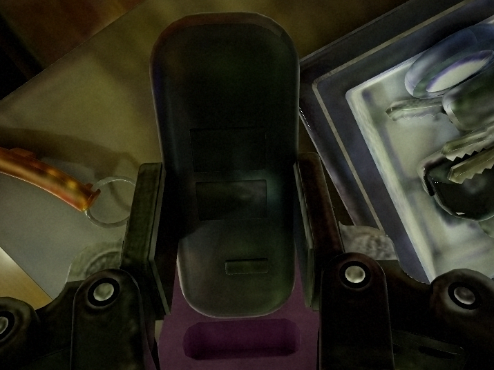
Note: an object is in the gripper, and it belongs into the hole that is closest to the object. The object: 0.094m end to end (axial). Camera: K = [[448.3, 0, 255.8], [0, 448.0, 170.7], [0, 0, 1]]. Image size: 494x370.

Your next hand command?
Tilt the object's rear end 6.8° to the far side, pivoting on its leading end. Move the object 0.0045 m to the far side. Then slide it straight in.

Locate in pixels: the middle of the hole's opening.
(242, 338)

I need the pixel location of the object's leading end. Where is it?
(240, 309)

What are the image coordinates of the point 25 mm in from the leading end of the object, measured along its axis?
(236, 249)

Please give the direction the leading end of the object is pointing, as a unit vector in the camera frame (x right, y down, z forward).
[0.03, 0.88, 0.48]

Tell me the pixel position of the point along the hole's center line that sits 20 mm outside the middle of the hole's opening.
(240, 291)

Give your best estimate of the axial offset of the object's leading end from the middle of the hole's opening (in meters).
0.0161

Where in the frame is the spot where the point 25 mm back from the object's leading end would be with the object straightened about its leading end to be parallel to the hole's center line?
(237, 244)

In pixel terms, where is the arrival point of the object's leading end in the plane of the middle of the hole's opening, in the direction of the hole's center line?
(241, 347)
